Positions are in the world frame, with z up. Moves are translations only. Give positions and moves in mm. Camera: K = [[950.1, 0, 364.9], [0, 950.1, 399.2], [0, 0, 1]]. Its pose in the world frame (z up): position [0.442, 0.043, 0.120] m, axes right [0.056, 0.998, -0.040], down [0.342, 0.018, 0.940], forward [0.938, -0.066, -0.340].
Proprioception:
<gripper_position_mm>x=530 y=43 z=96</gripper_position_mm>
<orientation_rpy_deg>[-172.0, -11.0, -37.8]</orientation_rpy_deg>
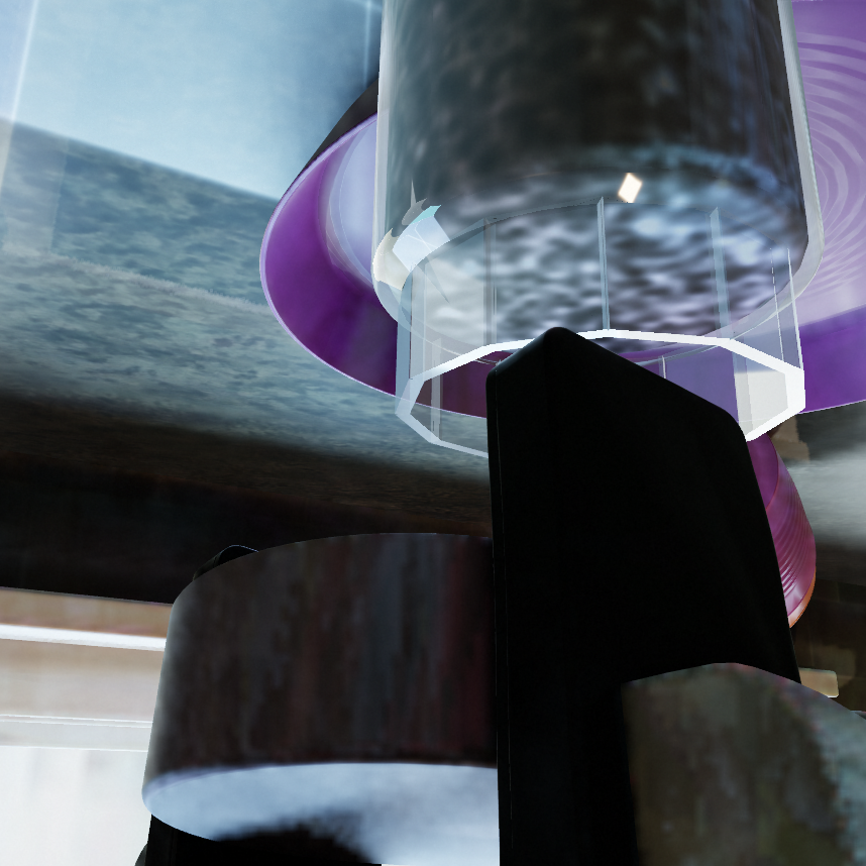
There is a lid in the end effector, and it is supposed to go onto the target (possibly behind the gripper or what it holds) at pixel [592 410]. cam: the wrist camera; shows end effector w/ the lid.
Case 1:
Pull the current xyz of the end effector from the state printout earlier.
x=530 y=43 z=96
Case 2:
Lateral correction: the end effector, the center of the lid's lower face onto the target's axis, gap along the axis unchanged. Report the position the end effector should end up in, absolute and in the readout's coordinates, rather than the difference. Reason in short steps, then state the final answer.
Now at x=530 y=43 z=96
Move by x=0 y=16 z=0
x: 530 + 0 = 530
y: 43 + 16 = 59
z: 96 + 0 = 96
Answer: x=530 y=59 z=96
